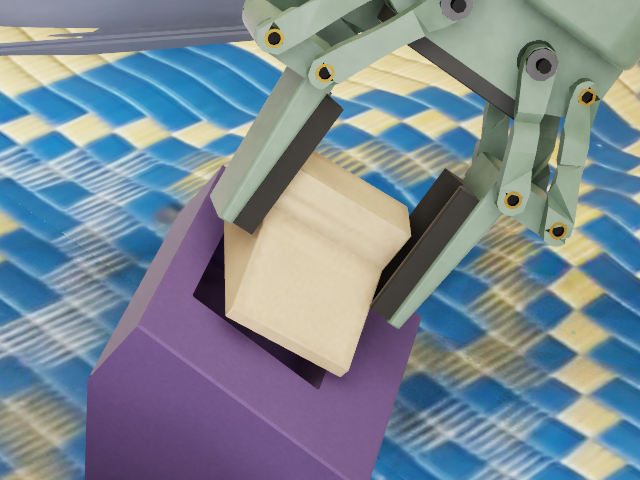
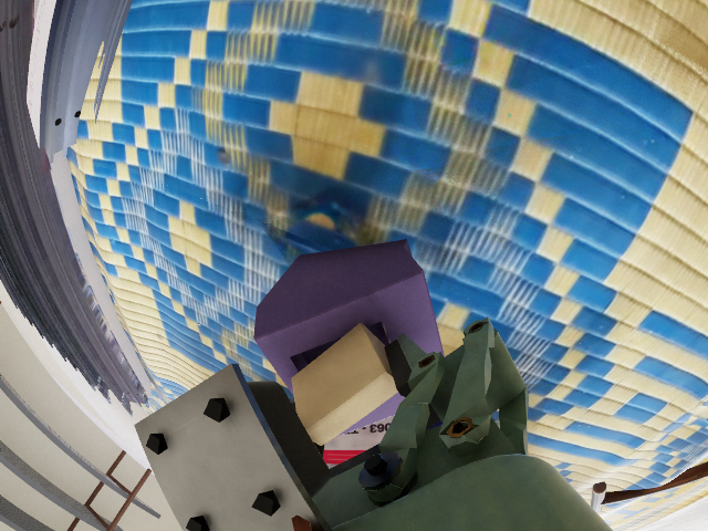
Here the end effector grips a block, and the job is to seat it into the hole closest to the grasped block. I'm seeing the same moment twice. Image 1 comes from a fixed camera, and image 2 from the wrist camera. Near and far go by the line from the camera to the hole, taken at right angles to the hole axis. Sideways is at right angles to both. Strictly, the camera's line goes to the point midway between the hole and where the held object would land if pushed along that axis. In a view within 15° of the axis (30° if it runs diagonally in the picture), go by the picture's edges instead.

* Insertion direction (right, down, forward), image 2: [-0.20, -0.42, 0.89]
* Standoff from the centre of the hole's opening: 3 mm

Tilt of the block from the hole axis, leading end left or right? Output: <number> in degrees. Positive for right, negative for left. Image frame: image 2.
-3

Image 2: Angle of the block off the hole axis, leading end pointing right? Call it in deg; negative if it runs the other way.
-3

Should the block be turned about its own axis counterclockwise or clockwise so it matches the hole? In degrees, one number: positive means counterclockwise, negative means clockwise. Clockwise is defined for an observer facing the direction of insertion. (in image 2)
-19

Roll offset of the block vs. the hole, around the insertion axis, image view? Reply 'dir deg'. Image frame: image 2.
ccw 19
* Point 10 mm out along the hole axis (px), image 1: [293, 280]
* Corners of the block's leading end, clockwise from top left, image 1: [222, 211], [333, 274], [341, 377], [224, 315]
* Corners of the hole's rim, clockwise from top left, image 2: [289, 357], [382, 320], [405, 382], [326, 413]
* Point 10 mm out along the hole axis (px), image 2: [355, 384]
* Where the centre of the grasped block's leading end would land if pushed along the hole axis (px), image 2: [352, 371]
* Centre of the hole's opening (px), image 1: [275, 298]
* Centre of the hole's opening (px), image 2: [352, 372]

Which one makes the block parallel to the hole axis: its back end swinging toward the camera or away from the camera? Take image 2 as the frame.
Away

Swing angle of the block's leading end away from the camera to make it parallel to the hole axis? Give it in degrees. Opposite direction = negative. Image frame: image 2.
-3
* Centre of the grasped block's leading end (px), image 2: [353, 375]
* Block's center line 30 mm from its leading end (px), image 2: [368, 414]
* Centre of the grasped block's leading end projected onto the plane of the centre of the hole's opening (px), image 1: [276, 298]

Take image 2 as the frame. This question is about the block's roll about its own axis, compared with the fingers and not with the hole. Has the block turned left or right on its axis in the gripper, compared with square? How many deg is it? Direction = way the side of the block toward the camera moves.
Left, 7 degrees
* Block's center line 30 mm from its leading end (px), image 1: [340, 241]
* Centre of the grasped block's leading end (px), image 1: [281, 294]
